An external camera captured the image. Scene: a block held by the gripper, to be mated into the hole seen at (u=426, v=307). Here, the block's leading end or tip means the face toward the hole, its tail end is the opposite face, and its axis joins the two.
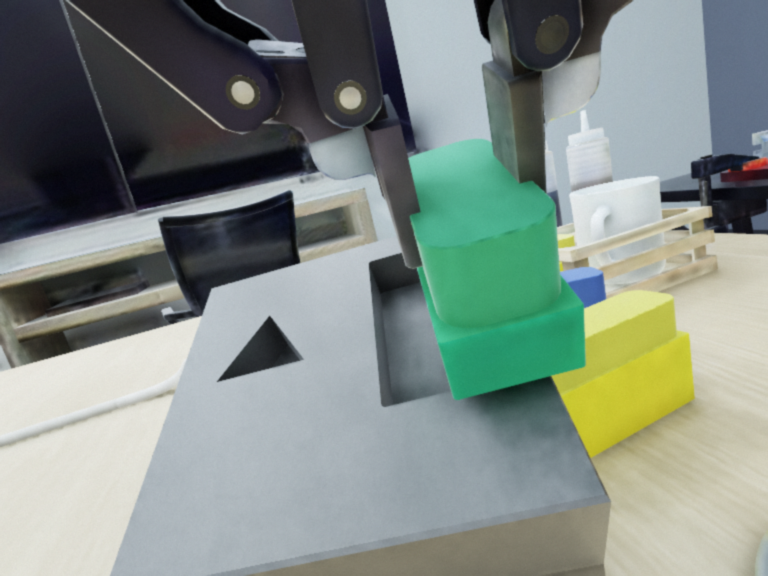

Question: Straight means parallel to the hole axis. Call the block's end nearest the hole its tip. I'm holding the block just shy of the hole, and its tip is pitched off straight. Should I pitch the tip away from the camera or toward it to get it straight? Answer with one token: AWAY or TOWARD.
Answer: AWAY

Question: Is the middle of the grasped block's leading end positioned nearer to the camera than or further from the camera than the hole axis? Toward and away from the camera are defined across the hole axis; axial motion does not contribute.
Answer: Nearer

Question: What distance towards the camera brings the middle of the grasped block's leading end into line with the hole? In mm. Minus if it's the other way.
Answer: -10.6

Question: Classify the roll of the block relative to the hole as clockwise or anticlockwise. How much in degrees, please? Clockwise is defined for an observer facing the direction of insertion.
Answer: Anticlockwise, 2°

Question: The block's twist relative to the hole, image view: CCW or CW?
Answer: CCW

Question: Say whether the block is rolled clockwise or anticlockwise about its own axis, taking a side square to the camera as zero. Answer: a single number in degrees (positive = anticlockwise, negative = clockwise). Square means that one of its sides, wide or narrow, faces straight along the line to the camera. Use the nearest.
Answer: +9

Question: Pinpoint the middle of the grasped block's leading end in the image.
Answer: [483, 305]

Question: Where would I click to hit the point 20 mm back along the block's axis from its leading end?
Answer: [472, 247]

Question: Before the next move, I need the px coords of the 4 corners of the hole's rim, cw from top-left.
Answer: [368, 261], [457, 236], [512, 376], [381, 407]

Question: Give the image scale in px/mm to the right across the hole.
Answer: 3.1

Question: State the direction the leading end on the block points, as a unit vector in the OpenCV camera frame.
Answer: [0.27, 0.79, 0.54]

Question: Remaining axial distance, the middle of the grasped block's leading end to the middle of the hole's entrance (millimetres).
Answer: 5.6 mm

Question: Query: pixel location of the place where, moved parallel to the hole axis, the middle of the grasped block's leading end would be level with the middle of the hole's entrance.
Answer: [485, 318]
